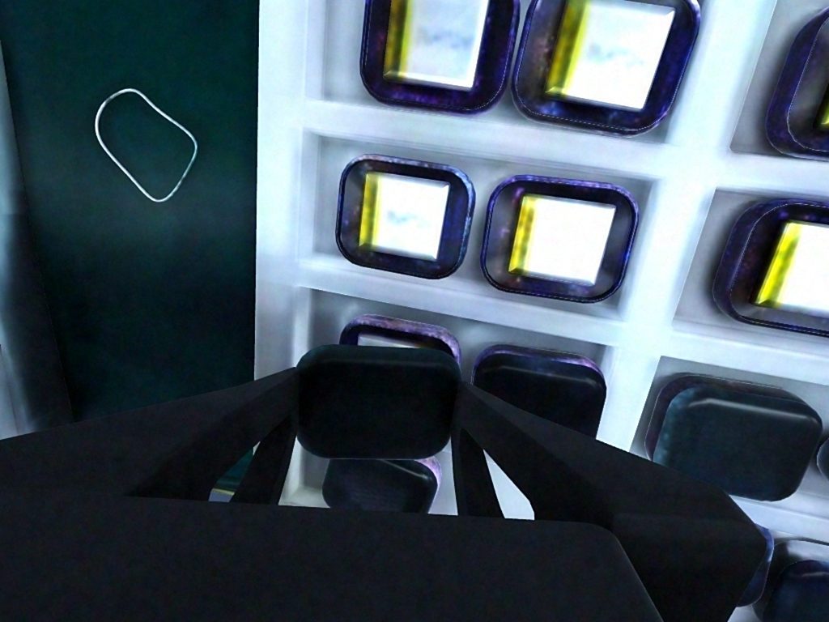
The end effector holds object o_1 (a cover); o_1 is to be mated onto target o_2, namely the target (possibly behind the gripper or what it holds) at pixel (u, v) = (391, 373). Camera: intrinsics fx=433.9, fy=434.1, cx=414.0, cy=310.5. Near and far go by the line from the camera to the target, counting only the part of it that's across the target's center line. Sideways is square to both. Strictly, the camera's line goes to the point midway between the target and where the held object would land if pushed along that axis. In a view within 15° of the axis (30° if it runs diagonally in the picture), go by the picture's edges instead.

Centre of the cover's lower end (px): x=377, y=404
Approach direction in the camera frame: [0.20, -0.28, 0.94]
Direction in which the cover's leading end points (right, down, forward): [-0.10, -0.42, 0.90]
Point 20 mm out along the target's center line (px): x=376, y=398
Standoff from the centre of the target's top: 38.3 mm
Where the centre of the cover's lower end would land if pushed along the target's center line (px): x=406, y=354
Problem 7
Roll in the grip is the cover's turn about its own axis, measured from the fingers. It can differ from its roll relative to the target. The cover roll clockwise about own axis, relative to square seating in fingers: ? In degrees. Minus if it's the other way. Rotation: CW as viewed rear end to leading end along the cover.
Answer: -1
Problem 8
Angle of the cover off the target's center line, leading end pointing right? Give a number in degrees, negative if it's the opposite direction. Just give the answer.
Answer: -19
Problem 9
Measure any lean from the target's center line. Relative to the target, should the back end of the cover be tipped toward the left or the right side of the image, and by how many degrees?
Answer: Toward the left side, 19 degrees
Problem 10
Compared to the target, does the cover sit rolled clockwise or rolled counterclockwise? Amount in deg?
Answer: 0°
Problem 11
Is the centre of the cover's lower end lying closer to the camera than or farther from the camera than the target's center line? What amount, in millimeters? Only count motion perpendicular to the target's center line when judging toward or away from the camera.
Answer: Closer, 10.0 mm
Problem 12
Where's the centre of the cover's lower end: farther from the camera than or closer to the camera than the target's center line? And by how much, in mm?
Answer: Closer, 10.0 mm
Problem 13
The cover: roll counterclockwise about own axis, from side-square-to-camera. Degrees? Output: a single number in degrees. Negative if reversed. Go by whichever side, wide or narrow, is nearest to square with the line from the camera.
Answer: -6
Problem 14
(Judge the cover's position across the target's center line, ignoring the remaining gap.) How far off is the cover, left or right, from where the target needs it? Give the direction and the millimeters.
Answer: 1.2 mm right
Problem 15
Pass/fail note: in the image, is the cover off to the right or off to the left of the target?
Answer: Off to the right
